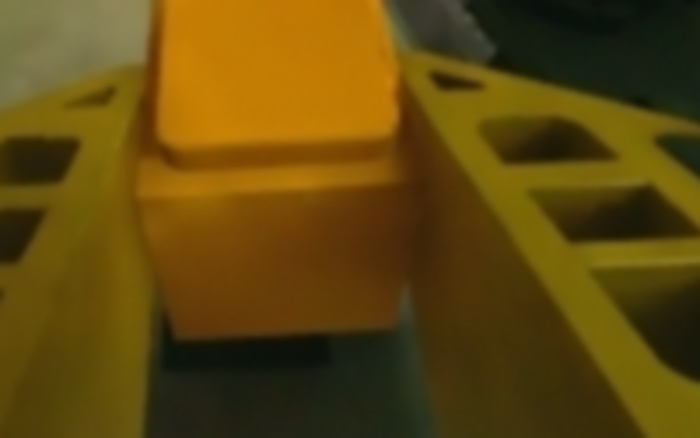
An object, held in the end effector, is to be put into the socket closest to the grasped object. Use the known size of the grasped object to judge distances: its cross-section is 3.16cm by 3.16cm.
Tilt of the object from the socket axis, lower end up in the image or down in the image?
down
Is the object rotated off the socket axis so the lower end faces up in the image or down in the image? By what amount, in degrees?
down, 12.7°
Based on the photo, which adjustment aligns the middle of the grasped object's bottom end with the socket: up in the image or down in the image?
down
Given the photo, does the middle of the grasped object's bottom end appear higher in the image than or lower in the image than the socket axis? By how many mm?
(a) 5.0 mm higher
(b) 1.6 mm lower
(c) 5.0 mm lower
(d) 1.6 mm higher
d
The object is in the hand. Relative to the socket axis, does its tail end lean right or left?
left
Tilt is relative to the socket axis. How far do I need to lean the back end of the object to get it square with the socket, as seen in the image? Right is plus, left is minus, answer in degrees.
4.5°
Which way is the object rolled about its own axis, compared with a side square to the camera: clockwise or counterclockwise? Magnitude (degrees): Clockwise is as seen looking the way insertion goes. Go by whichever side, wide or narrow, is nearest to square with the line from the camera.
counterclockwise, 2.2°
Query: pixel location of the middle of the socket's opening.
(248, 259)
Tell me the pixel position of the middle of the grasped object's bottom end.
(276, 228)
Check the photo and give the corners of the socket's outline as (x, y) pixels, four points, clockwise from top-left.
(158, 169), (330, 166), (352, 364), (150, 371)
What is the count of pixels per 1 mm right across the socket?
5.8
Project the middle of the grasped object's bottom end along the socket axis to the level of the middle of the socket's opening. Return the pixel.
(271, 250)
